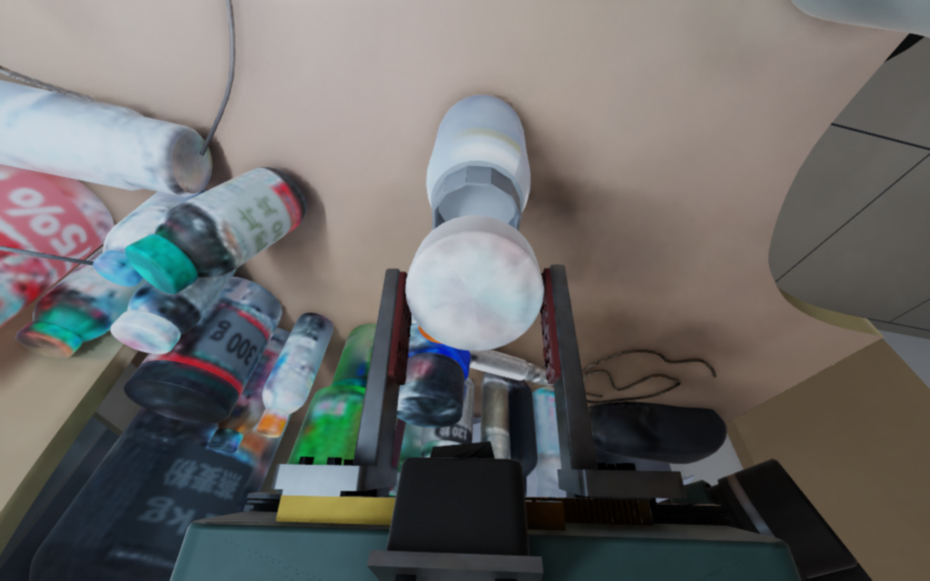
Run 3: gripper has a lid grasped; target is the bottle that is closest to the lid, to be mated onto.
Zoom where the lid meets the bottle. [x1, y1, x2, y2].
[360, 90, 630, 360]
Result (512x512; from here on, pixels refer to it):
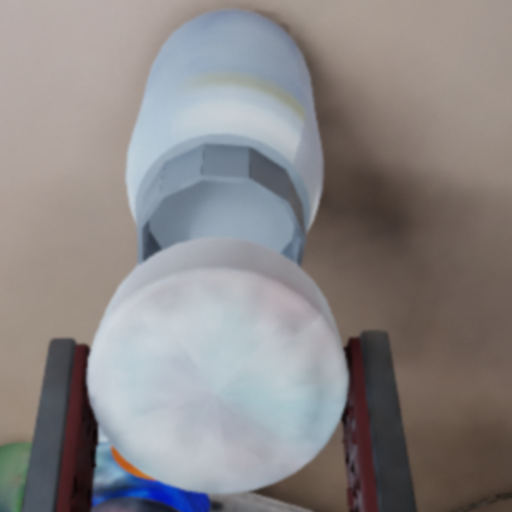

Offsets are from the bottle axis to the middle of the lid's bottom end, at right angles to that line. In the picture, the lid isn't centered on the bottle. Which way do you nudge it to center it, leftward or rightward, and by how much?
Leftward, 1.0 mm

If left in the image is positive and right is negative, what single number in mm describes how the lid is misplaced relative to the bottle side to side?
-1.0 mm

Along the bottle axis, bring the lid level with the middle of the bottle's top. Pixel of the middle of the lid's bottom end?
[223, 242]

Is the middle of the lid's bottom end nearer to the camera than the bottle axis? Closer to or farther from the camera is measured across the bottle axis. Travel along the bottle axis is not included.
yes

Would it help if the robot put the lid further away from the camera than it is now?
Yes

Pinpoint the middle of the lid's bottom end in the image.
[218, 348]

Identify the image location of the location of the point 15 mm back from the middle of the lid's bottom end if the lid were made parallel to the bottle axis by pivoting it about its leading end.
[215, 398]

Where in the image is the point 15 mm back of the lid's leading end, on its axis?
[216, 382]

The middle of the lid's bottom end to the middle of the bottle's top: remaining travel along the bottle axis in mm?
40.5 mm

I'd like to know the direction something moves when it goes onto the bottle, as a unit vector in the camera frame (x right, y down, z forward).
[0.06, -0.72, 0.69]

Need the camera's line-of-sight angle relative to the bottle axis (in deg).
35.5°

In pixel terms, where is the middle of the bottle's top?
[219, 252]

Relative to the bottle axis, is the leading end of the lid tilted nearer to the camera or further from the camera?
further

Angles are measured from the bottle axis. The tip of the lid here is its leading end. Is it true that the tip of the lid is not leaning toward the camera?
Yes
